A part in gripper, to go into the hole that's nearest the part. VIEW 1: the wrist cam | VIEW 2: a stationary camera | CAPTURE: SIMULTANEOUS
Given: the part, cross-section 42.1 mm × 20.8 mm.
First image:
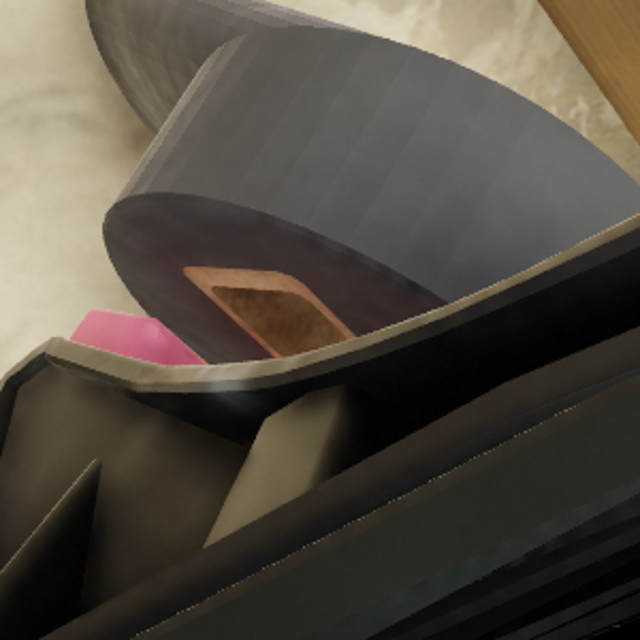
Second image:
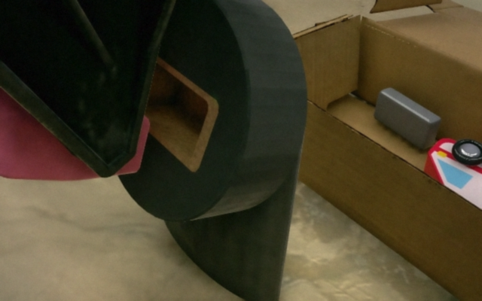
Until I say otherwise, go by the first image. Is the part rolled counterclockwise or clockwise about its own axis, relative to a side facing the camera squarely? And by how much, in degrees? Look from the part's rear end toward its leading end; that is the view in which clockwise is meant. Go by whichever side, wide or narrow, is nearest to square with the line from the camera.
Clockwise, 32°
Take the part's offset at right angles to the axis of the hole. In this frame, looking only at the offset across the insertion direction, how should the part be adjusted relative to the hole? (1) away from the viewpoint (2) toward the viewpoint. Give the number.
2
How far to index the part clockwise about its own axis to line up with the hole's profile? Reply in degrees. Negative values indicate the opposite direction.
+2
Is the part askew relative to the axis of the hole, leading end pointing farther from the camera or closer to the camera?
Closer
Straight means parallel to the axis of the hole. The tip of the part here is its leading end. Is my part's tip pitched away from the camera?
No.
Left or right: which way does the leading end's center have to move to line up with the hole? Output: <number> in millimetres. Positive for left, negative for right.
-14.1
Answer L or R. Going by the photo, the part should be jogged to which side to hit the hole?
R
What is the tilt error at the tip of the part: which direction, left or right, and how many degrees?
Right, 2°
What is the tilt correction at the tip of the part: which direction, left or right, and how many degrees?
Left, 2°
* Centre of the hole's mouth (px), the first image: x=342, y=376
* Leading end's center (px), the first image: x=219, y=393
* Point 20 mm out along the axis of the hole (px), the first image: x=274, y=493
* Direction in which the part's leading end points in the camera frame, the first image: [0.54, -0.83, 0.17]
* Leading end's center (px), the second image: x=114, y=118
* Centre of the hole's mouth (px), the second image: x=163, y=103
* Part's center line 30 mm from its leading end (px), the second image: x=29, y=123
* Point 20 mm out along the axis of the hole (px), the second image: x=112, y=102
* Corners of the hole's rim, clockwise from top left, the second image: x=138, y=48, x=210, y=103, x=190, y=162, x=124, y=102
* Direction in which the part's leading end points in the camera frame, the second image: [0.72, -0.09, 0.68]
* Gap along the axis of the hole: 10.7 mm
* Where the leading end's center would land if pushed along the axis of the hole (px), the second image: x=140, y=118
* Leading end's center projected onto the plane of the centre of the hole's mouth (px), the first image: x=255, y=333
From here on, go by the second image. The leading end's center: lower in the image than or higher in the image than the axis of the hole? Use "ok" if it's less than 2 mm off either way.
Lower
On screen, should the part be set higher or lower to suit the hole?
higher
